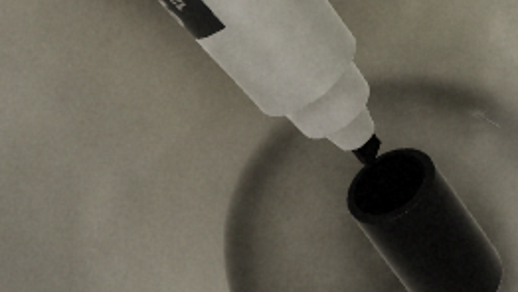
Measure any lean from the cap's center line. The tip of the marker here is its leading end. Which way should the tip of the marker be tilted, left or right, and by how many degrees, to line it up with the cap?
Left, 3 degrees
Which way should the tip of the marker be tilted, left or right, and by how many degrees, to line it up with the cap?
Left, 3 degrees
